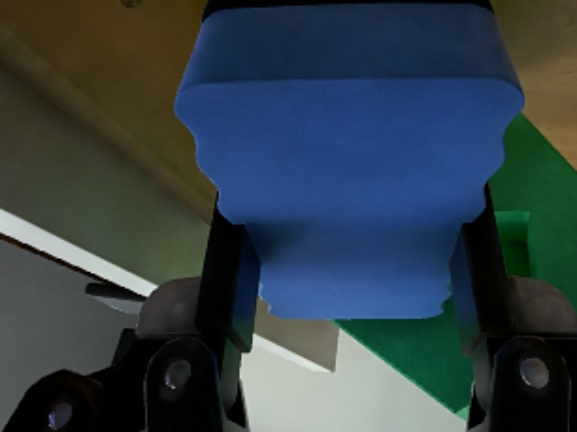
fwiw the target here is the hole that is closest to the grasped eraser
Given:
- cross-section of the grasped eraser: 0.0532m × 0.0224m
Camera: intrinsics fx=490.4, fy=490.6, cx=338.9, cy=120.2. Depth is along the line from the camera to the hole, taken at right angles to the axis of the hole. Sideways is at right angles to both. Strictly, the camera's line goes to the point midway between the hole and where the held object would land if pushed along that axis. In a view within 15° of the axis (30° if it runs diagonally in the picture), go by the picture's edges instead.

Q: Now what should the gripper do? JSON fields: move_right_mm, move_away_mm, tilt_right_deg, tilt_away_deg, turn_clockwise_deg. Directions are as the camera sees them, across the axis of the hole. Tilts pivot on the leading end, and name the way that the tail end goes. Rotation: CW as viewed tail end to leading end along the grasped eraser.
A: {"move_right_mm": 34.7, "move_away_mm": 1.8, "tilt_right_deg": -15, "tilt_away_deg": 1, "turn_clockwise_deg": 6}
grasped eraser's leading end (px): (355, 284)
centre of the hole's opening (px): (450, 243)
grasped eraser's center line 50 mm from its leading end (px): (352, 208)
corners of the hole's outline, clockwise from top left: (377, 212), (530, 210), (537, 279), (373, 275)
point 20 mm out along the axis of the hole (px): (444, 222)
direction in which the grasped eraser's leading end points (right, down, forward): [0.04, 0.63, 0.78]
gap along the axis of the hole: 17 mm
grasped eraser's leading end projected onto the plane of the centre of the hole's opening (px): (367, 296)
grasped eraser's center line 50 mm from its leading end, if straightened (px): (303, 227)
